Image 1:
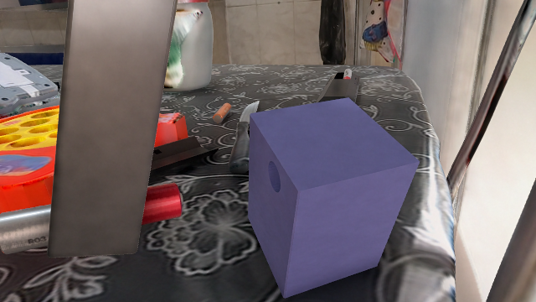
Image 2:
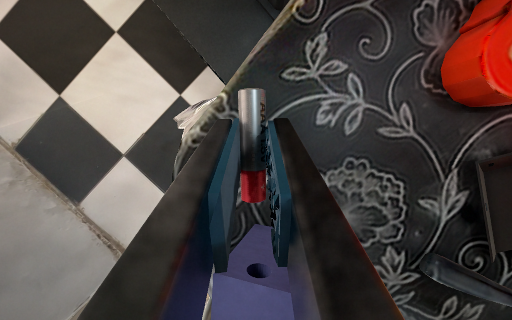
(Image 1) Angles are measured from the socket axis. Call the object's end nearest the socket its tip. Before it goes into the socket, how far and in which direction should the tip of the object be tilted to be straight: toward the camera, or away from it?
6° toward the camera

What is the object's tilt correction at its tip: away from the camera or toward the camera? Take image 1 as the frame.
The tip needs 6° toward the camera.

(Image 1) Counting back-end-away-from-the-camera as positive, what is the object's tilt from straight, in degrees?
-6 degrees

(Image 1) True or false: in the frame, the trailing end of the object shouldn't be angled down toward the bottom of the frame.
False

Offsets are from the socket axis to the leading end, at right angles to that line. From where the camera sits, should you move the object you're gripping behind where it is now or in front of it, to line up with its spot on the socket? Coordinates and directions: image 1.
Behind

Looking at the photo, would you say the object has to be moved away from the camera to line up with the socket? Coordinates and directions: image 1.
Yes
